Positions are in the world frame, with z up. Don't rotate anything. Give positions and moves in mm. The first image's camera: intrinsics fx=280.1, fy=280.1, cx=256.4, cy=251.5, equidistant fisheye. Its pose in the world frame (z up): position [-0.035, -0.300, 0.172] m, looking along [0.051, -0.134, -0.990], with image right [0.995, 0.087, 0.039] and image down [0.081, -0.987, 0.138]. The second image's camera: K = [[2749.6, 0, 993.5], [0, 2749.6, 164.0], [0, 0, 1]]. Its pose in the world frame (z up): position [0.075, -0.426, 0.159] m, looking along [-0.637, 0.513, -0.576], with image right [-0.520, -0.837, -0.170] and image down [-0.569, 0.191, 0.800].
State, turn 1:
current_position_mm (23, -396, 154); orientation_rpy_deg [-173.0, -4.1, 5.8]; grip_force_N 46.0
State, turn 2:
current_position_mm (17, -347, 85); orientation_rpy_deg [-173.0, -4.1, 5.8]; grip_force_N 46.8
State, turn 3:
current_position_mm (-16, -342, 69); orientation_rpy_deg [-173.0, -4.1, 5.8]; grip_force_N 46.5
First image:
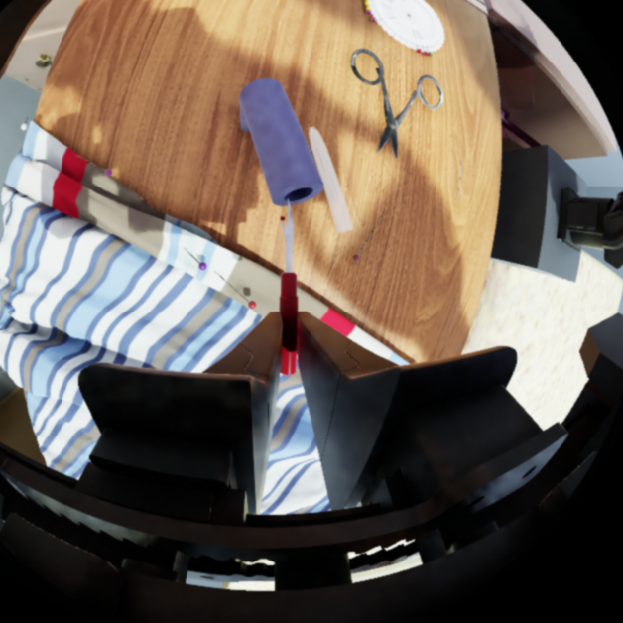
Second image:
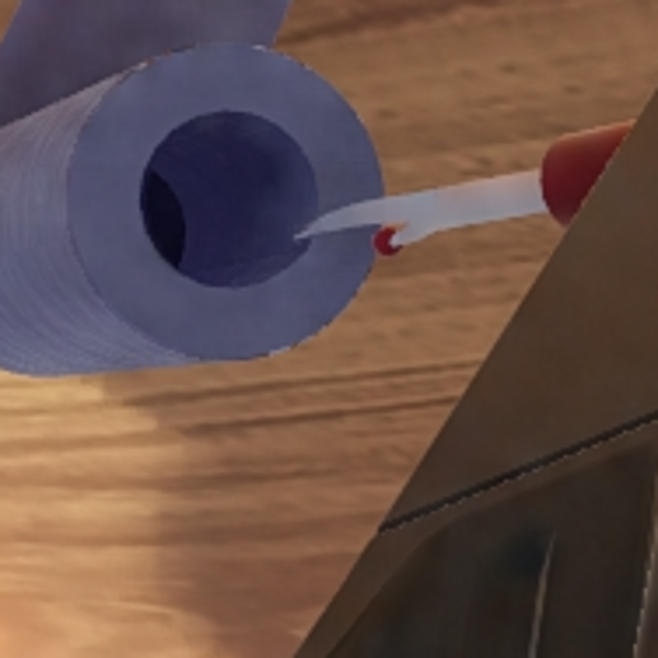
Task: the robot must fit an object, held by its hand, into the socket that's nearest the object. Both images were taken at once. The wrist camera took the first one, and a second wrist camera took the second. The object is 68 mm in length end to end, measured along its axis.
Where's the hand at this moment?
(-16, -342, 69)
